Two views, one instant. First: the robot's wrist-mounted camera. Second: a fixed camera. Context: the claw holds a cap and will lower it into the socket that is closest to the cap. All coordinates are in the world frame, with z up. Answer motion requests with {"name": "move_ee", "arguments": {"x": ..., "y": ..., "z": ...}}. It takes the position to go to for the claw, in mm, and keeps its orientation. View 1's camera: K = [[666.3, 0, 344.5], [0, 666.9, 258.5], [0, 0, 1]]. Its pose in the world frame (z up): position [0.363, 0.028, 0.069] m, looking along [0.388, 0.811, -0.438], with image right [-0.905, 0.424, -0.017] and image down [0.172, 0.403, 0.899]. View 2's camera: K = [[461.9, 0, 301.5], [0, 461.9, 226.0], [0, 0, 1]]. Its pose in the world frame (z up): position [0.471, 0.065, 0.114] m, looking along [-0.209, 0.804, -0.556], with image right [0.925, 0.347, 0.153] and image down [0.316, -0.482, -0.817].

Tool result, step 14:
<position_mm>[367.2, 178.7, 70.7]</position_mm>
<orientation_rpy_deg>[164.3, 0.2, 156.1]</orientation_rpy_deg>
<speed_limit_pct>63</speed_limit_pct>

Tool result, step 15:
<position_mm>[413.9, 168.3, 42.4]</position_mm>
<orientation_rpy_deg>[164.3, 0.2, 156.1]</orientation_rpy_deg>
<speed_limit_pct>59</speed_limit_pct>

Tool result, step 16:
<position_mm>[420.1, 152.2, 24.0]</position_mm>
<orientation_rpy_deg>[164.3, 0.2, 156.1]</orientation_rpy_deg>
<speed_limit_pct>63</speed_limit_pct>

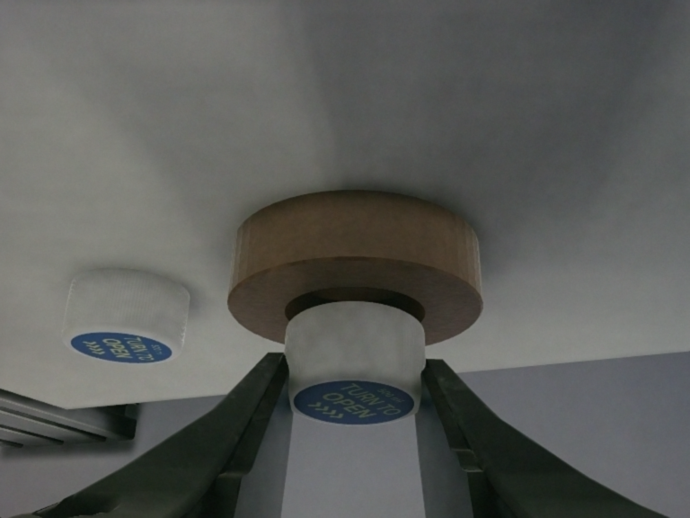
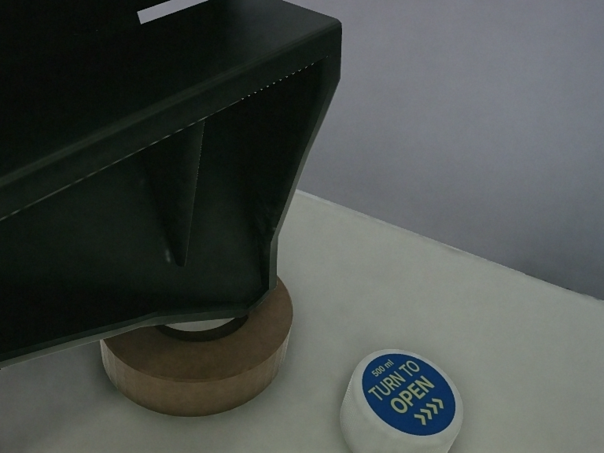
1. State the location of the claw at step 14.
[367.2, 178.7, 70.7]

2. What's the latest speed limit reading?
63%
